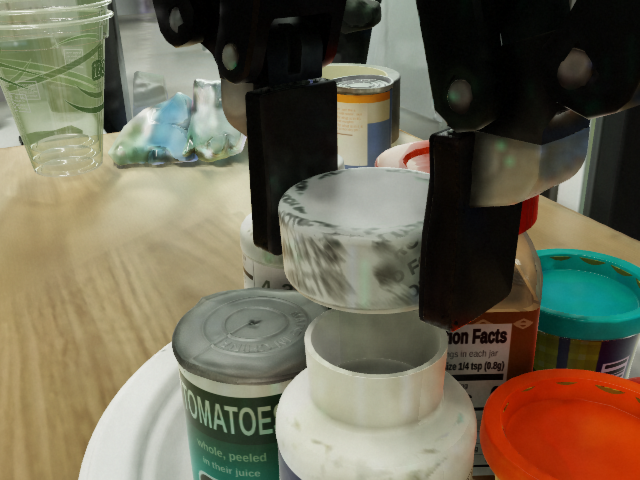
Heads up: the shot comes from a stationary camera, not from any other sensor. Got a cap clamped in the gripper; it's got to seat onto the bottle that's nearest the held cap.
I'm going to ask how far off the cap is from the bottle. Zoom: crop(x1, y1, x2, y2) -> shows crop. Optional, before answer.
crop(210, 70, 490, 350)
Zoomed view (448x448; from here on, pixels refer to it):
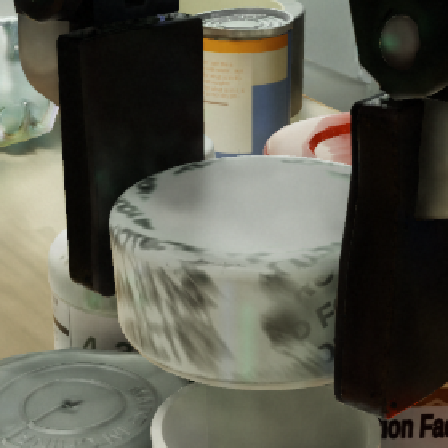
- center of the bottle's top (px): (265, 425)
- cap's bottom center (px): (263, 321)
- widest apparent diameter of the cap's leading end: 287 px
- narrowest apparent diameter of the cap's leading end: 136 px
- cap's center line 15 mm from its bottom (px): (262, 218)
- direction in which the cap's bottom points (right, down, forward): [0.04, 0.90, 0.43]
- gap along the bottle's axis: 14.4 mm
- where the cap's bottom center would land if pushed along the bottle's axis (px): (262, 414)
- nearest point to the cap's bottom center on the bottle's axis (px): (265, 331)

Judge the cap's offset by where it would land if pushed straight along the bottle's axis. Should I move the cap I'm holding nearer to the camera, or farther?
I should move it nearer.

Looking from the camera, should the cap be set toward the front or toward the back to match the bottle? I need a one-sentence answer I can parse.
It should be set toward the front.

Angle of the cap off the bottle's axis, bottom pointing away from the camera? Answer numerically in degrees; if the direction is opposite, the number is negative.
1.3

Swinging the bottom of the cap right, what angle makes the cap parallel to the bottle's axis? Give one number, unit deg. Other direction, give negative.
-0.6
